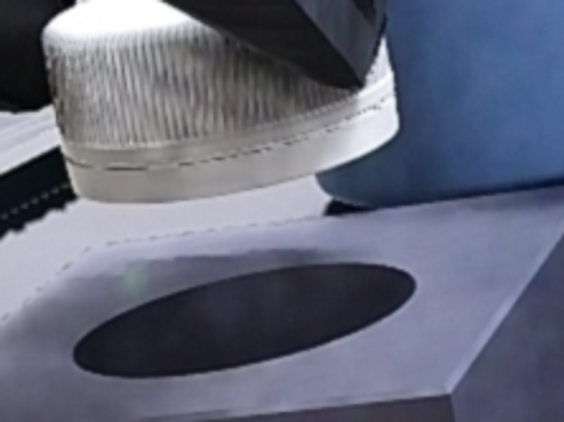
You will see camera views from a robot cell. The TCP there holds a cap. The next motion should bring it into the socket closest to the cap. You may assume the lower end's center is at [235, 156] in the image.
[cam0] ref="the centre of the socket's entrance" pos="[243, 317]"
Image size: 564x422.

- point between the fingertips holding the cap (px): [212, 77]
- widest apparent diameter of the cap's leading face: 332 px
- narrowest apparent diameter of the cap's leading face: 69 px
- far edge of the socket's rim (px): [235, 276]
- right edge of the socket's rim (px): [415, 280]
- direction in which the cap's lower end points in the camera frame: [0.19, 0.96, 0.21]
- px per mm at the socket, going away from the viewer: 2.8
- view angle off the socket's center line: 75°
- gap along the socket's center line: 13.9 mm
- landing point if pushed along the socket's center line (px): [267, 302]
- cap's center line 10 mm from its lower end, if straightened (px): [212, 49]

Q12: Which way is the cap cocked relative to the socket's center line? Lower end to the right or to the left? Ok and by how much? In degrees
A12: 1° left

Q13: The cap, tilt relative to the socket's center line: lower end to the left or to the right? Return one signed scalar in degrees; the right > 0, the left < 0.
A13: -1

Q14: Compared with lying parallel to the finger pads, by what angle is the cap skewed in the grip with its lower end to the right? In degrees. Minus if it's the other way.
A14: 0

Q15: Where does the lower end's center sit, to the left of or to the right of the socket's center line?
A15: right

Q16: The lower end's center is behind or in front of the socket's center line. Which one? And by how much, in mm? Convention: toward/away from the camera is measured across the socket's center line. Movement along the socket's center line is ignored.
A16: 3.5 mm behind

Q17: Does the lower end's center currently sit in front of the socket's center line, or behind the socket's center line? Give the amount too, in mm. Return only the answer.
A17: 3.5 mm behind
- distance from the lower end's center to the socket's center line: 4.3 mm
